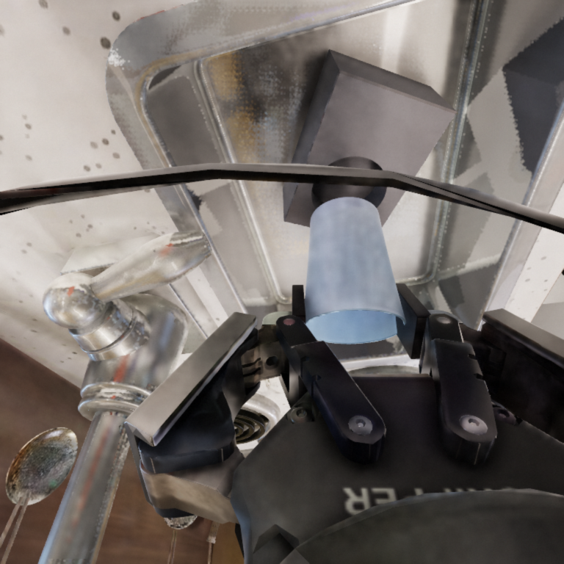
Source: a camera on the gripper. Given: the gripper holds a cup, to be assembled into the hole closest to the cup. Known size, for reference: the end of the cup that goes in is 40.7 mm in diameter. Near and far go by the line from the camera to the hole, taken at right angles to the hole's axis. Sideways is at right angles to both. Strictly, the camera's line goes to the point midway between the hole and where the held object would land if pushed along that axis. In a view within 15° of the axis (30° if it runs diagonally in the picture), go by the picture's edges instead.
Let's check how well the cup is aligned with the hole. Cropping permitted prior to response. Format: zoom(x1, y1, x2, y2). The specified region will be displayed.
zoom(230, 110, 510, 390)
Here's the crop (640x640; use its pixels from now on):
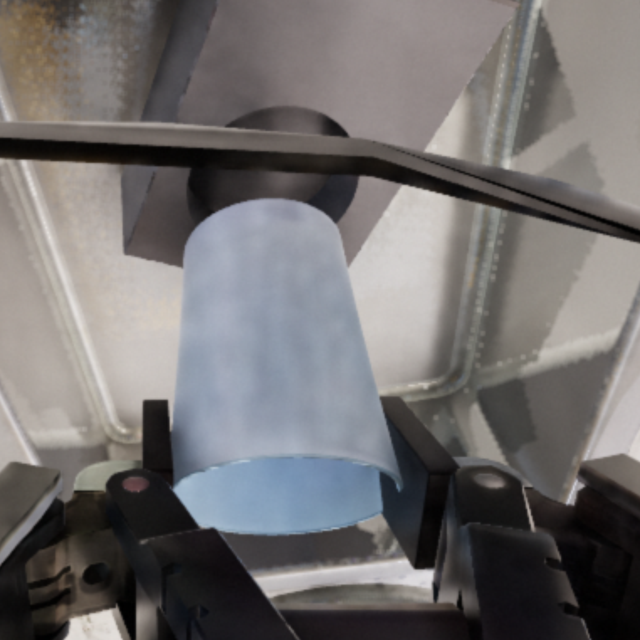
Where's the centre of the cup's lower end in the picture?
(261, 249)
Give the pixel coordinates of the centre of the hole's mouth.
(272, 187)
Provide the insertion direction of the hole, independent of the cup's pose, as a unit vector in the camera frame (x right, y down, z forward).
[-0.02, -0.73, 0.68]
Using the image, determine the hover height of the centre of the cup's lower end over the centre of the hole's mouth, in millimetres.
11.2
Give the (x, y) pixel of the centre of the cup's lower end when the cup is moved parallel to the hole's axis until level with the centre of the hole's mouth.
(254, 223)
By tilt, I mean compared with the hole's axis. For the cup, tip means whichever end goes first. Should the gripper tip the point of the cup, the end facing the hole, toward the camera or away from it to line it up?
Away from it
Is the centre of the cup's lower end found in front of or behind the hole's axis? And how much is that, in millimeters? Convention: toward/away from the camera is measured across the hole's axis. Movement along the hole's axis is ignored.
8.9 mm behind
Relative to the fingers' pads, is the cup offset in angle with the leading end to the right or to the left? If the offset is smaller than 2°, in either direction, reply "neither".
neither
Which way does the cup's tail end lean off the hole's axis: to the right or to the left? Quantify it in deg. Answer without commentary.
8° left
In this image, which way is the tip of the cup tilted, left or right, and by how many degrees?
Right, 8 degrees
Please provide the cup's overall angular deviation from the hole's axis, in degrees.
15
